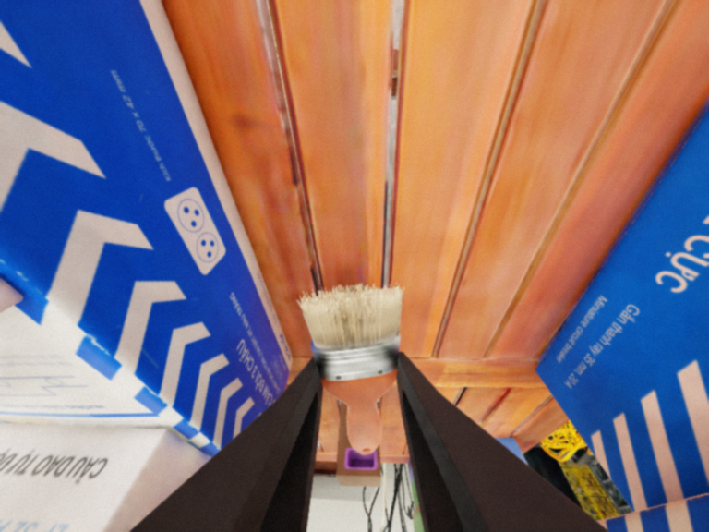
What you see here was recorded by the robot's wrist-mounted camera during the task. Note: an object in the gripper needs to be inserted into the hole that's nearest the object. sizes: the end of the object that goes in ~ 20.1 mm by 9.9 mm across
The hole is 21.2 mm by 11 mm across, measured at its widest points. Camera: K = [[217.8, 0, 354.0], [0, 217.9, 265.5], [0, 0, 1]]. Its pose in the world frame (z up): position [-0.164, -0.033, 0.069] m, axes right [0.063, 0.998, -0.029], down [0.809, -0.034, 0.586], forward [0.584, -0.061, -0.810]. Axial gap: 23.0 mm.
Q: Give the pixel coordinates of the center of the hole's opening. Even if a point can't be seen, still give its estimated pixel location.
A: (360,458)
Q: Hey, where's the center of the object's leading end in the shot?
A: (366,449)
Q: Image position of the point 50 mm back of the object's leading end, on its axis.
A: (363,423)
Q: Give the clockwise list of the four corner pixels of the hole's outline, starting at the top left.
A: (348,449), (373,450), (374,467), (347,467)
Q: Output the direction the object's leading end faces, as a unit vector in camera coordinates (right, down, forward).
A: [0.06, 0.81, 0.58]
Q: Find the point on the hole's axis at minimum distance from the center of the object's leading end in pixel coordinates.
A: (359,449)
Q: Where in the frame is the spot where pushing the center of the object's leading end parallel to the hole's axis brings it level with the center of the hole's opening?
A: (367,458)
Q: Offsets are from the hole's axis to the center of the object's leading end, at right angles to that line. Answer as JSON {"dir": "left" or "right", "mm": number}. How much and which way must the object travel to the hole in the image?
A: {"dir": "left", "mm": 5.2}
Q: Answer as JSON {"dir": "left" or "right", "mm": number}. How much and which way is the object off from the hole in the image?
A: {"dir": "right", "mm": 5.2}
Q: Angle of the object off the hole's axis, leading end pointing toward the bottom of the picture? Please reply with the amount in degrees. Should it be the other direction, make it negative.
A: 0
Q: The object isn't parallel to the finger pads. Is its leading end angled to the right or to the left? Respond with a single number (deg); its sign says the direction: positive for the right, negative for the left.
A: 1
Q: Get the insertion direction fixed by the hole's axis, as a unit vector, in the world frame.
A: [1.00, 0.00, 0.00]
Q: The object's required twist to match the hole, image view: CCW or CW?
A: CW
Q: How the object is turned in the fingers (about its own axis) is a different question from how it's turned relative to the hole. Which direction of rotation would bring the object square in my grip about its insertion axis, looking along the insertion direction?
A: Clockwise
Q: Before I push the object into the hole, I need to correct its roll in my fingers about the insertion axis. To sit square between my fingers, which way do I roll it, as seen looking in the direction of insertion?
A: Clockwise
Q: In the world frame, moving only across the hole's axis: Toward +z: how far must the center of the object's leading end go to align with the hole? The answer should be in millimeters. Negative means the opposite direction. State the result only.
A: 0.3
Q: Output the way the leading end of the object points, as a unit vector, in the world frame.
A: [1.00, 0.00, 0.01]
